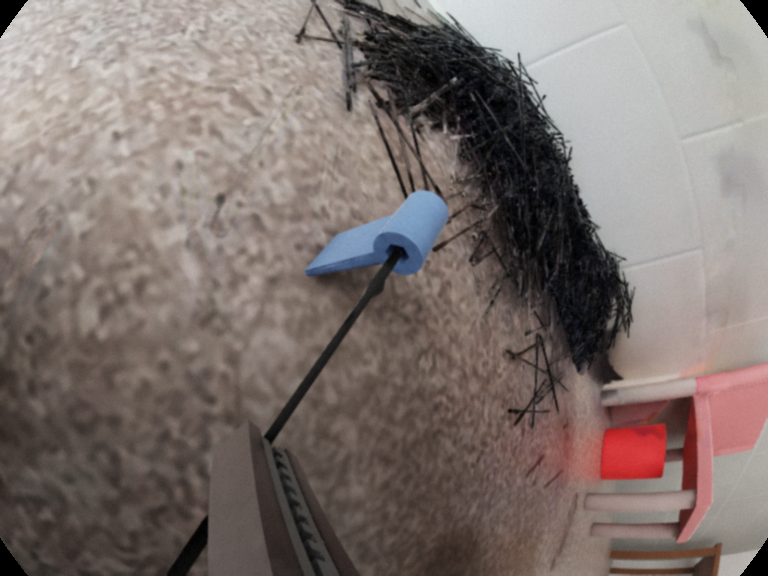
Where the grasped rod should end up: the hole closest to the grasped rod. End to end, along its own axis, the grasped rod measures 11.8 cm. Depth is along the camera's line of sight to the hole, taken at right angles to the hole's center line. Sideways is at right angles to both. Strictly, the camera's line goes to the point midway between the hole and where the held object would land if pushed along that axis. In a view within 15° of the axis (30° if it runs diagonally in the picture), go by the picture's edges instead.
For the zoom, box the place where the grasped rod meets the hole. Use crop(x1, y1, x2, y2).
crop(330, 220, 460, 350)
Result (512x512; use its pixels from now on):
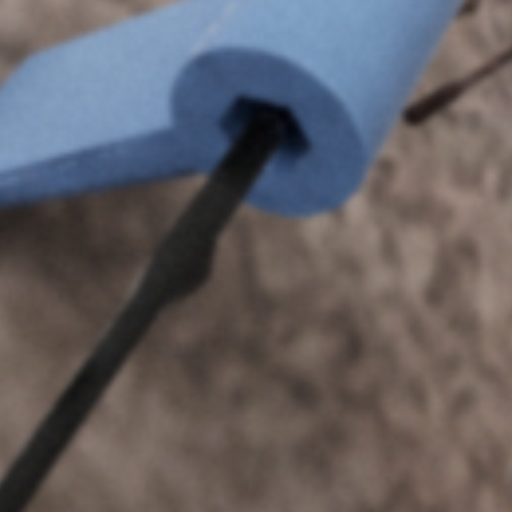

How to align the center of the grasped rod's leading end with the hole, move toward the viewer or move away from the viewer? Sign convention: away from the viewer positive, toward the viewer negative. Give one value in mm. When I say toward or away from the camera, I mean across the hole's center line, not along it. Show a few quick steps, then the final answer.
Leading end at (272, 123), hole at (264, 135)
Gap along the axis ≈ 2.5 mm
Pushed straight in, it lands at (283, 107)
Its miss has a component of 33.3 px toward the viewer
Scale that way ≈ 7.48 px/mm
Offset = 33.3 / 7.48 = 4.5 mm
So: 4.5

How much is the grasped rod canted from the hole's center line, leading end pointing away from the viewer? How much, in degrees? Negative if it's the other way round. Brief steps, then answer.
If it were straight, the grasped rod would be seen about 46° from end-on
It's seen about 42° from end-on
Its back end leans 46 - 42 = 4° toward the viewer, so its leading end points away from the viewer
So: 4

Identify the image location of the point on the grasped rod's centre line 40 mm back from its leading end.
(47, 441)

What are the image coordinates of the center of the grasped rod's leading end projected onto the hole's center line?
(254, 151)

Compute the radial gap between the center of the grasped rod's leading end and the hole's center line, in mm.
4.5 mm

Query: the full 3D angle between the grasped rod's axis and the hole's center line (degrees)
4°
